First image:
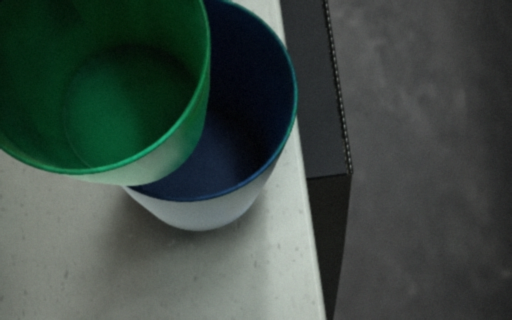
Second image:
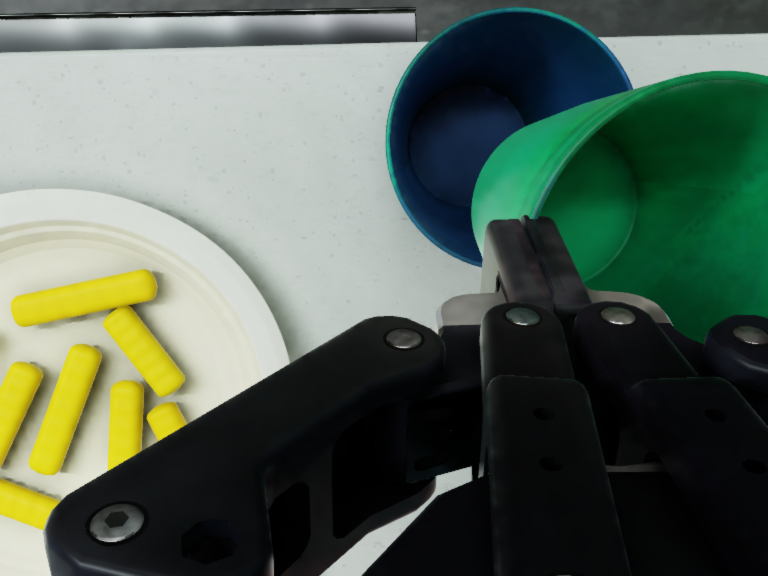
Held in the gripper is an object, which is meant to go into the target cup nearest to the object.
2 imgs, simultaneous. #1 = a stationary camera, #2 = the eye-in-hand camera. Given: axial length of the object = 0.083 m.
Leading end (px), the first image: (132,113)
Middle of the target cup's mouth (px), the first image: (186,95)
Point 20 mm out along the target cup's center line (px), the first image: (183,74)
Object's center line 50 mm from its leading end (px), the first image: (103,76)
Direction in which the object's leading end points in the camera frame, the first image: [0.12, 0.22, 0.97]
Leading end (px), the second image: (555,207)
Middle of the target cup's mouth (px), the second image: (515,142)
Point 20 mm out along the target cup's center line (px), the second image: (532,140)
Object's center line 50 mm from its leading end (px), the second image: (632,241)
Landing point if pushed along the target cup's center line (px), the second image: (544,204)
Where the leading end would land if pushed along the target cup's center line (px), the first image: (135,125)
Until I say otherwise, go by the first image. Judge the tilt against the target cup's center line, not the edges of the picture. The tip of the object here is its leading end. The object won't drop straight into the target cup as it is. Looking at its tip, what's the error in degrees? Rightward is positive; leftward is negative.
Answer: +7°
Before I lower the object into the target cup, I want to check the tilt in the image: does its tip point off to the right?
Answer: Yes
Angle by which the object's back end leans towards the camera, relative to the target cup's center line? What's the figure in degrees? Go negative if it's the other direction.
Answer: 5
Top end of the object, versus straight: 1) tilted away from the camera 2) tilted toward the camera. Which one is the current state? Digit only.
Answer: 2
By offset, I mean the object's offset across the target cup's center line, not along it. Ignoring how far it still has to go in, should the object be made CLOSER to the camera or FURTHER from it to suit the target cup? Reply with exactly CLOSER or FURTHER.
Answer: FURTHER
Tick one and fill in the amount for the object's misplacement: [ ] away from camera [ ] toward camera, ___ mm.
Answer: Toward camera, 7.3 mm
